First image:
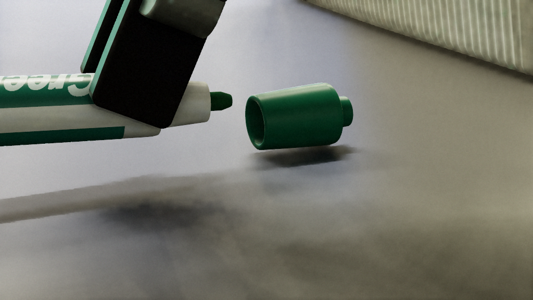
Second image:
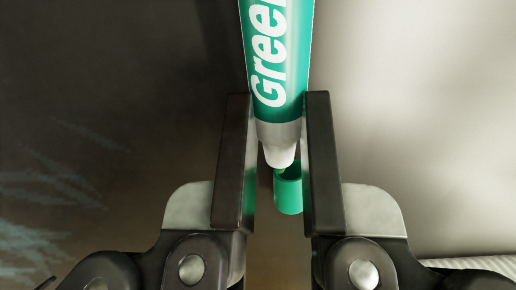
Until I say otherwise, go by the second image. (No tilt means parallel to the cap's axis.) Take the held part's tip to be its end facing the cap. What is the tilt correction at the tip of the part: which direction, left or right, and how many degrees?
Right, 5°
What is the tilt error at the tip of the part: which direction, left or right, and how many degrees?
Left, 5°
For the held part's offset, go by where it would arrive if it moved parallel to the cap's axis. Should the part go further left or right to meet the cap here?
right
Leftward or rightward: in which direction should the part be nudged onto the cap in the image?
Rightward
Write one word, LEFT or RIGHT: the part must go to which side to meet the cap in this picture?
RIGHT
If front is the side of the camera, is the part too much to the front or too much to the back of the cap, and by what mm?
Too much to the front, 8.4 mm.
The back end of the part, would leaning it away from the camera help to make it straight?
Yes
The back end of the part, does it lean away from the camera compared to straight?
No
